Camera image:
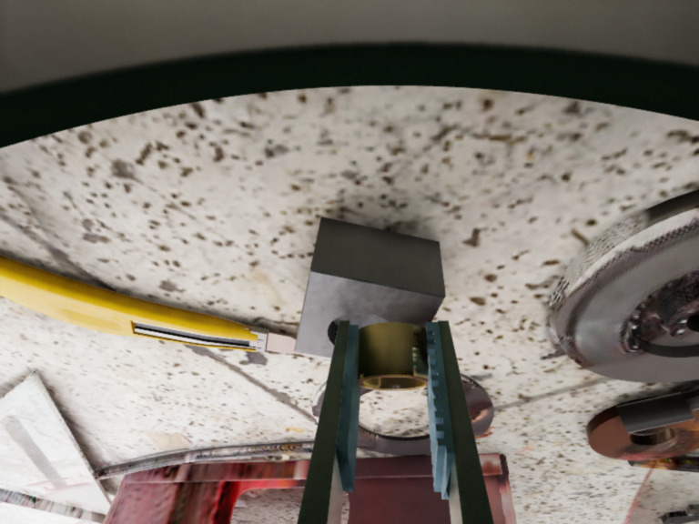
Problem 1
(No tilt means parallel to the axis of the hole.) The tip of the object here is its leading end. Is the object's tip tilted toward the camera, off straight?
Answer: Yes.
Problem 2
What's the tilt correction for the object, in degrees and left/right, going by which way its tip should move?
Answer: 2° right
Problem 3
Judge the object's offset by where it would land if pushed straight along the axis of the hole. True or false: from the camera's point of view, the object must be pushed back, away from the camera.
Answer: True
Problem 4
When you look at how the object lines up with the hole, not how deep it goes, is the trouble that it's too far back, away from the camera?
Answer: No
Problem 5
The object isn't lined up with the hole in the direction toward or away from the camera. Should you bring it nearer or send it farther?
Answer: Farther
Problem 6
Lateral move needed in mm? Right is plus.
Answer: -12 mm
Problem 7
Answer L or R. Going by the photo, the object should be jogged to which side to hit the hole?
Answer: L
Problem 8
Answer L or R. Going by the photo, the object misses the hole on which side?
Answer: R
